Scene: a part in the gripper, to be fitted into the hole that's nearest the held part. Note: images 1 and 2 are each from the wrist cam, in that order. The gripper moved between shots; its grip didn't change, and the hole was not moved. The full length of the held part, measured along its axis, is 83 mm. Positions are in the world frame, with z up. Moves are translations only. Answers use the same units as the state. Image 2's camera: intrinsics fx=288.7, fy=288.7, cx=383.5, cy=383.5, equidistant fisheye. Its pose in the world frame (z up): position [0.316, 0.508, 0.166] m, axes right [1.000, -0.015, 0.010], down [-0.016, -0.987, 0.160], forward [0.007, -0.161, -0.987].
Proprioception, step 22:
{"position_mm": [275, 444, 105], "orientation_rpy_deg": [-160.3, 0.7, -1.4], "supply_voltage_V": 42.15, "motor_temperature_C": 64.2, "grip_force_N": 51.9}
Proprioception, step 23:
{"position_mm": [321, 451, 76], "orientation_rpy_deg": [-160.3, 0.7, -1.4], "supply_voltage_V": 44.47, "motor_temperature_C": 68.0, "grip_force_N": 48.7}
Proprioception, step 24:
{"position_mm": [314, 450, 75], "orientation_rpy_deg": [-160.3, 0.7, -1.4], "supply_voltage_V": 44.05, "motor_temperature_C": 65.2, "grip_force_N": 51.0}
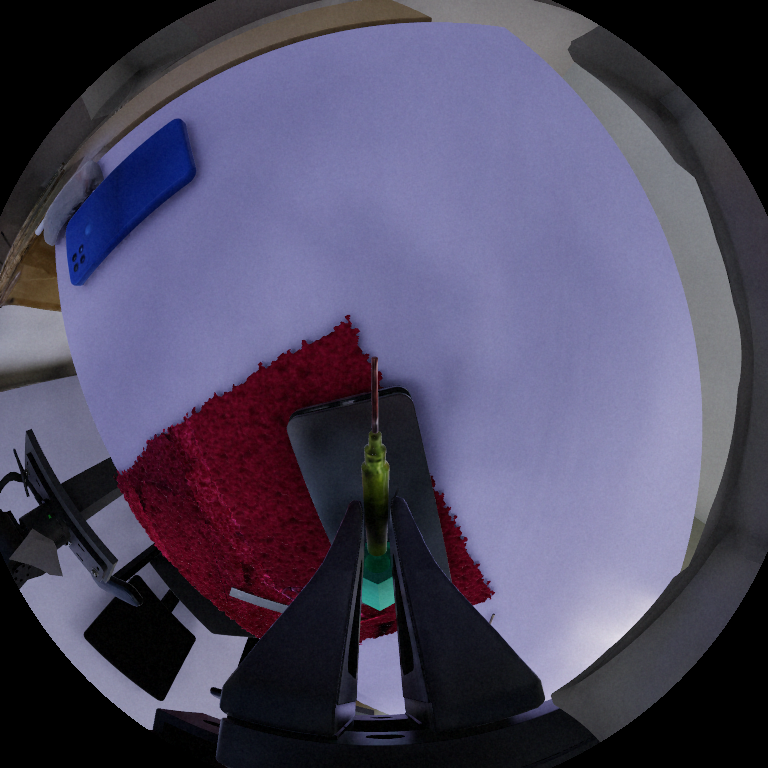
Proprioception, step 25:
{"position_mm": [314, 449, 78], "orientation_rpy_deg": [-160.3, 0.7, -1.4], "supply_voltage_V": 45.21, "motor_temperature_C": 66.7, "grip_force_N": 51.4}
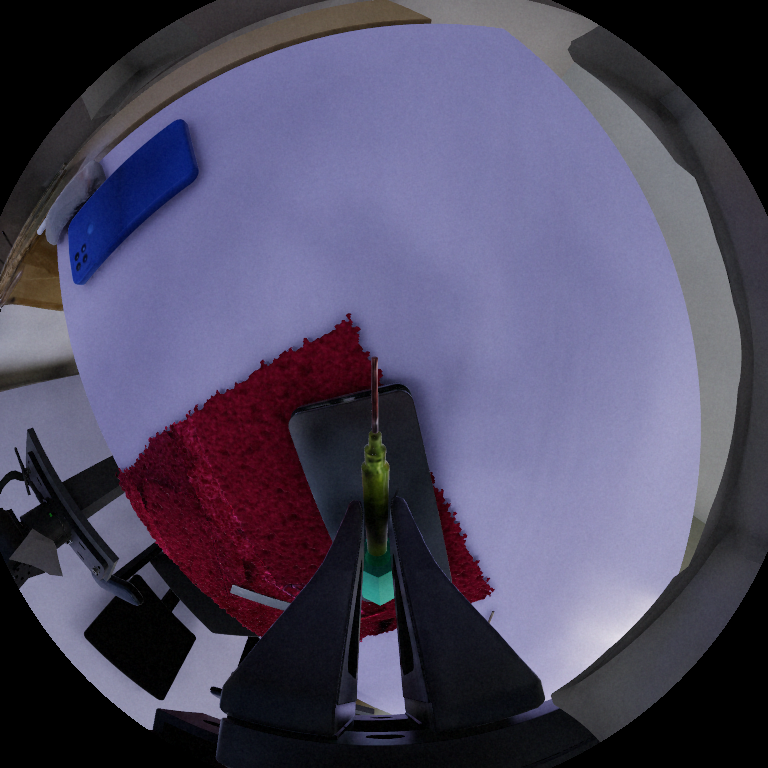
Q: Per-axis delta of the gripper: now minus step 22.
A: [39, 5, -27]
